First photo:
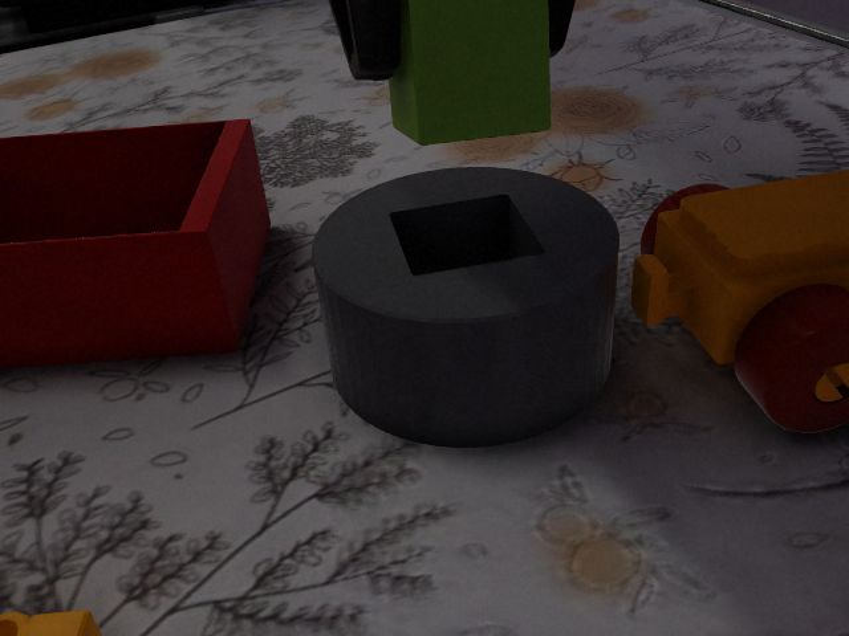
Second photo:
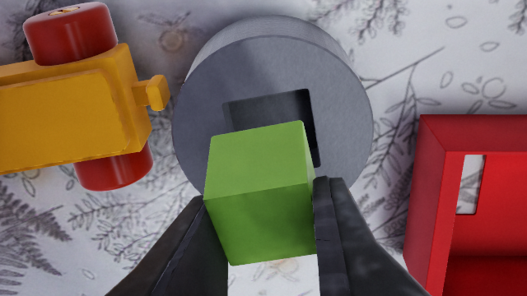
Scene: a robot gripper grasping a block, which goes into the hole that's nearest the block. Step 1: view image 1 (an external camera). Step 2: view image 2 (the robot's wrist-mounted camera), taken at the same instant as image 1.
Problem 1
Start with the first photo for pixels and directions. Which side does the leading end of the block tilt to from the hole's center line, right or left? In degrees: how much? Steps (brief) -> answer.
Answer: Leading end at (468, 130)
20 mm back along its center line: (461, 20)
If it were straight, that would be at (463, 24)
The difference has a component of 1.7 px left
At about 5.53 px/mm, that's 1.7 / 5.53 = 0.3 mm
Its back end leans asin(0.3 / 20) = 1° that way, so its leading end points right
=> 1 degree right

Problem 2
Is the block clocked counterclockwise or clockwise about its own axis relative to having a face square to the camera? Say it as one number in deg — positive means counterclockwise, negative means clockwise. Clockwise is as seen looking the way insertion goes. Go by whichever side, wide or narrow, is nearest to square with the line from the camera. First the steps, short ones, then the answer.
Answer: Across its leading end, its midline runs from (404, 137) to (529, 122)
Square to the camera, that would run from (403, 134) to (533, 125)
So it's rolled about 15° counterclockwise
=> 15

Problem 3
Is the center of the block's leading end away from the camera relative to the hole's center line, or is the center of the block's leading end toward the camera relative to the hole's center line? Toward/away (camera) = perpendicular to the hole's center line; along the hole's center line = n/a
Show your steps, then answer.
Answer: The first photo: leading end at (468, 130), hole at (463, 231)
The second photo: leading end at (266, 162), hole at (272, 135)
Let g be the gap along the axis, d the offset away from the first photo's camera, and s the offset to the right in the first photo
s ≈ 1.9 mm
In the first photo it looks 19.4 mm out along the axis: 0.87 g + 0.49 d = 19.4
In the second photo it looks 7.3 mm out along the axis: 0.39 g + 0.92 d - 0.05 s = 7.3
Solving: g = 23.3 mm, d = -1.9 mm
=> Toward

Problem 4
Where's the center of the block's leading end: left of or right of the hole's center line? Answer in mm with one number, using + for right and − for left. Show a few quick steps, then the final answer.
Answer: Leading end at (468, 130), hole at (463, 231)
Gap along the axis ≈ 23.5 mm
Pushed straight in, it lands at (472, 236)
Its miss has a component of 9.1 px right
Scale that way ≈ 4.78 px/mm
Offset = 9.1 / 4.78 = 1.9 mm
=> 1.9

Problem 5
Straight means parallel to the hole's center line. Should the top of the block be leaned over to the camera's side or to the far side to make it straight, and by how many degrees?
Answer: To the camera's side, 14 degrees.

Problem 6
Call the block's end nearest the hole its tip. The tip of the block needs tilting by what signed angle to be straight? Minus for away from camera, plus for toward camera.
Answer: -14°

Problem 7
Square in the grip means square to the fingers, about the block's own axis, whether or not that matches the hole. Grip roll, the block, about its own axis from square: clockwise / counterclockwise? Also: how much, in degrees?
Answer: 1 degree counterclockwise

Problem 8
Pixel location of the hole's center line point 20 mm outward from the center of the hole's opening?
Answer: (458, 143)

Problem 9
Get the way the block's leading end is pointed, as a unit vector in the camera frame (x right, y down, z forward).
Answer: [0.08, 0.93, 0.36]

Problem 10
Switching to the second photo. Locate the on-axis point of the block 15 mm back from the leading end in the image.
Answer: (266, 199)

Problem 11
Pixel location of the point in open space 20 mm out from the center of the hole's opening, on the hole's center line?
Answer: (272, 163)

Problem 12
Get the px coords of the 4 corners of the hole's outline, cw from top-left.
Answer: (220, 103), (308, 87), (321, 166), (238, 180)

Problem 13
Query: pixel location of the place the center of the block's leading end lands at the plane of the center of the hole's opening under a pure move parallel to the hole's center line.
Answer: (266, 129)

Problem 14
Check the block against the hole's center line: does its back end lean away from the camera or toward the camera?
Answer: Away
